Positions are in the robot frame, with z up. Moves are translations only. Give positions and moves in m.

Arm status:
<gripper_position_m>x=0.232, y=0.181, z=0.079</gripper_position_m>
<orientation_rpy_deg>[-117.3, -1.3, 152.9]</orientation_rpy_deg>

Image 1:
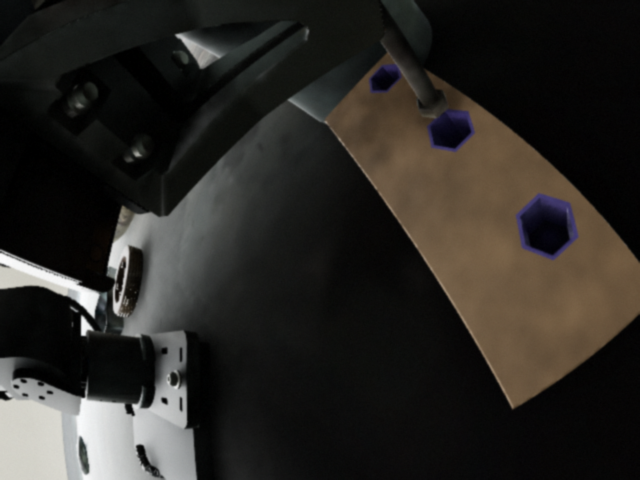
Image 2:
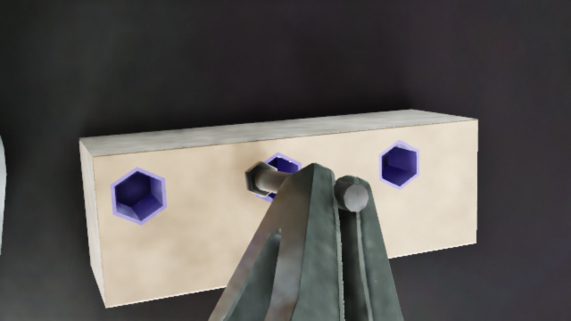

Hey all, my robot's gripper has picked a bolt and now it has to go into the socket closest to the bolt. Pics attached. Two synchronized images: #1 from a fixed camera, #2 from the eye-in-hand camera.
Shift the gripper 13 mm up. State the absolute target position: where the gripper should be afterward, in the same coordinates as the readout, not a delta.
x=0.232, y=0.181, z=0.092
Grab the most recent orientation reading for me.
[-117.3, -1.3, 152.9]
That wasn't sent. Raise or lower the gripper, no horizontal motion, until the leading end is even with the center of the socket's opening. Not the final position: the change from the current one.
x=0.000, y=0.000, z=-0.003
